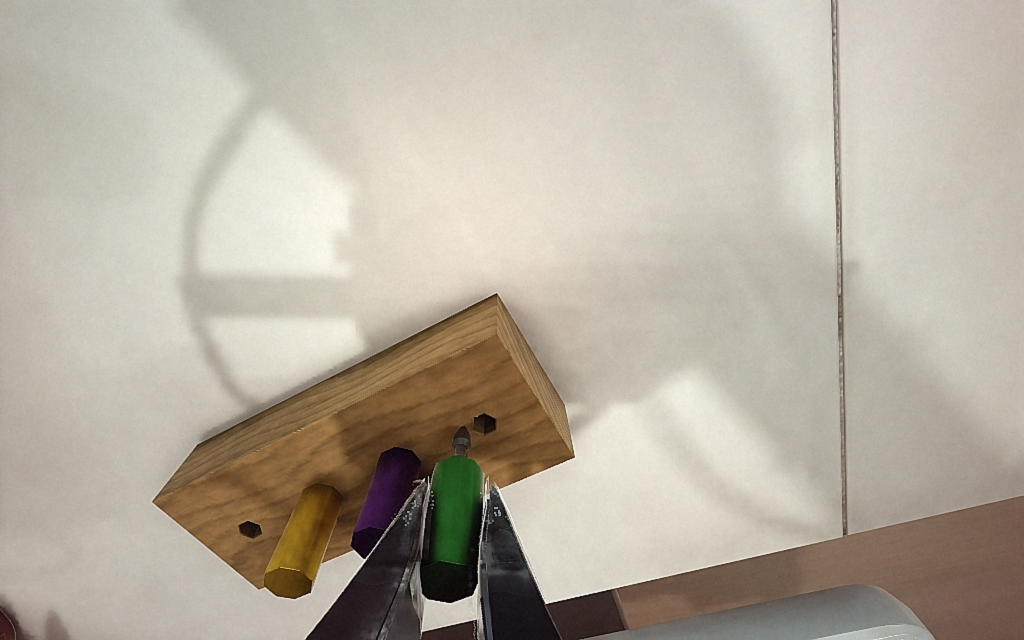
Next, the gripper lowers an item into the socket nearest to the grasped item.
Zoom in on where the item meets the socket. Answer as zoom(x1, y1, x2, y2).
zoom(360, 380, 540, 560)
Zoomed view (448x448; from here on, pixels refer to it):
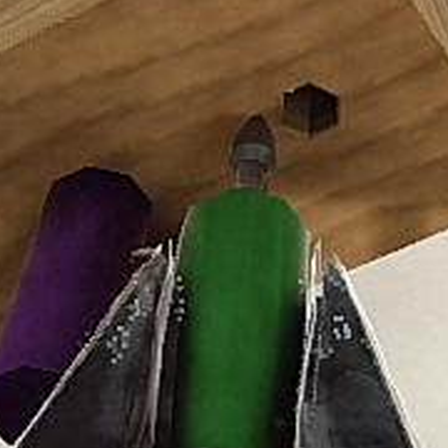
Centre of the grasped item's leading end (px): [257, 120]
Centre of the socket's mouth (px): [309, 111]
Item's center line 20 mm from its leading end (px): [240, 270]
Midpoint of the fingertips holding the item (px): [235, 331]
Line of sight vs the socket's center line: 39°
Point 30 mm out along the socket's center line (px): [299, 343]
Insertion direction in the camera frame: [-0.02, -0.45, 0.89]
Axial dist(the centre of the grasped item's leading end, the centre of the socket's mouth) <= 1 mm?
No
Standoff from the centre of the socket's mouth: 3.7 mm
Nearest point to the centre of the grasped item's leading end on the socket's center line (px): [308, 134]
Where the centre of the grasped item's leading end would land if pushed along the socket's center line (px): [259, 97]
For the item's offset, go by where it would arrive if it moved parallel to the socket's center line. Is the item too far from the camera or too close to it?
Too close to the camera, by 1.5 mm.
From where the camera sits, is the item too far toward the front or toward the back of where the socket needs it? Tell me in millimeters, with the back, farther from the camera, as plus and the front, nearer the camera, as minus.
-1.5 mm
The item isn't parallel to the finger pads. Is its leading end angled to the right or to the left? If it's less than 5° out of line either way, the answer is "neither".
neither
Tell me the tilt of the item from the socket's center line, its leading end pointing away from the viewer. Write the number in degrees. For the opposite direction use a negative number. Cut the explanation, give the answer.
0
